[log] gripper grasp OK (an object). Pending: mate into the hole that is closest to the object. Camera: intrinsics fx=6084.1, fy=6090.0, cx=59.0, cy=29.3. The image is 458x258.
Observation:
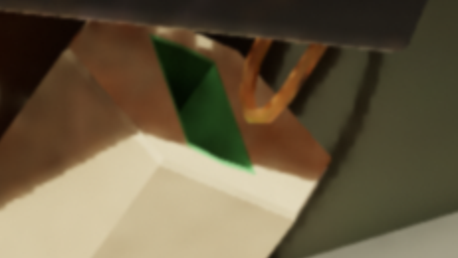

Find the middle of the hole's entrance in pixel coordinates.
[201, 103]
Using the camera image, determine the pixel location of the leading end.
[245, 110]
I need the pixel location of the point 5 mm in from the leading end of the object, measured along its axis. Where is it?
[276, 64]
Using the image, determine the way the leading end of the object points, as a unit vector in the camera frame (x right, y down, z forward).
[-0.48, 0.76, 0.44]
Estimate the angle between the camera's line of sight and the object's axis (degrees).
64 deg
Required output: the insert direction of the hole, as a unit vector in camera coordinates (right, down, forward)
[-0.53, 0.74, 0.41]
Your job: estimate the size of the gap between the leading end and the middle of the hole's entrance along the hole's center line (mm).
2.1 mm
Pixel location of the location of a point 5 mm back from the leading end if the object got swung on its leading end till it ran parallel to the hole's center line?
[279, 65]
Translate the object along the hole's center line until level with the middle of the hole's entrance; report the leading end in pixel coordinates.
[231, 130]
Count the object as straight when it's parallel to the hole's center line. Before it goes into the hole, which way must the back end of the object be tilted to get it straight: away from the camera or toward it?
The back end must be tilted 2° away from the camera.
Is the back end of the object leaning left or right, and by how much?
Left, 3°
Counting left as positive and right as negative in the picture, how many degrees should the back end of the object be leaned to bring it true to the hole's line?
-3°
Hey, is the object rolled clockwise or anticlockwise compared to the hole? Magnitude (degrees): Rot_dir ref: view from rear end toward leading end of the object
Clockwise, 4 deg
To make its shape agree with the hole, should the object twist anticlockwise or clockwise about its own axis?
Anticlockwise
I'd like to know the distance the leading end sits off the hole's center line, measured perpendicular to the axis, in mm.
3.3 mm
